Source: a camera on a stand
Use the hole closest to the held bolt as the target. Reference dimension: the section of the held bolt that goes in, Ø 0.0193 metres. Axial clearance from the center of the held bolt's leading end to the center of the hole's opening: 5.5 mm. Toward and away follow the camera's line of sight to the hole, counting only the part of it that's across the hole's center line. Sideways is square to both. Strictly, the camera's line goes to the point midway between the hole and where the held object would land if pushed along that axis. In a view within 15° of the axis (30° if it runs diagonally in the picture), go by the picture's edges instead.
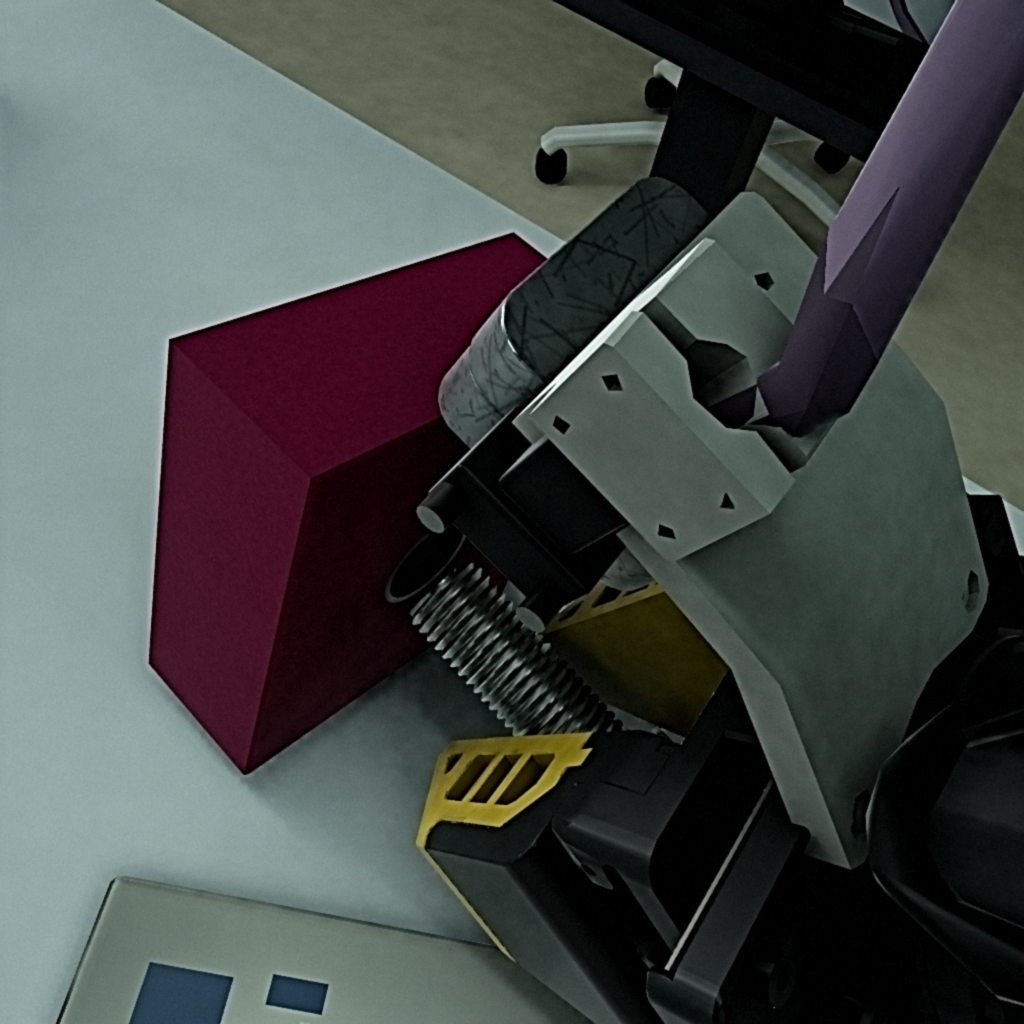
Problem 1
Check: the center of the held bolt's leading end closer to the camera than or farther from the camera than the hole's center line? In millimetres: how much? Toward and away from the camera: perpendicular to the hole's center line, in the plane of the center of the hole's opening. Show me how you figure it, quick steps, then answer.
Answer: Leading end at (438, 585), hole at (427, 560)
Gap along the axis ≈ 5.5 mm
Pushed straight in, it lands at (421, 569)
Its miss has a component of 1.9 px farther from the camera
Scale that way ≈ 1.5 px/mm
Offset = 1.9 / 1.5 = 1.3 mm
Final answer: Farther, 1.3 mm
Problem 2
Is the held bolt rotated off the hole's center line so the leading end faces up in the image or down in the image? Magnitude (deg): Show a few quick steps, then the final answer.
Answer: Leading end at (438, 585)
30 mm back along its center line: (531, 687)
If it were straight, that would be at (536, 680)
The difference has a component of 8.6 px down in the image
At about 4.72 px/mm, that's 8.6 / 4.72 = 1.8 mm
Its rear end leans asin(1.8 / 30) = 3° that way, so its leading end points up in the image
Final answer: Up, 3°
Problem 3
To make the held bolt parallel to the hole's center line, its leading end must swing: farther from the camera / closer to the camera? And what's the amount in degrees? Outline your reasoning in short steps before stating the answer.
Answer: If it were straight, the held bolt would be seen about 72° from end-on
It's seen about 87° from end-on
Its rear end leans 87 - 72 = 15° farther from the camera, so its leading end points closer to the camera
Final answer: Farther, 15°
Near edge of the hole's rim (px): (415, 547)
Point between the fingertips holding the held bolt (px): (503, 709)
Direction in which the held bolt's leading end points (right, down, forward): [-0.68, -0.73, 0.06]
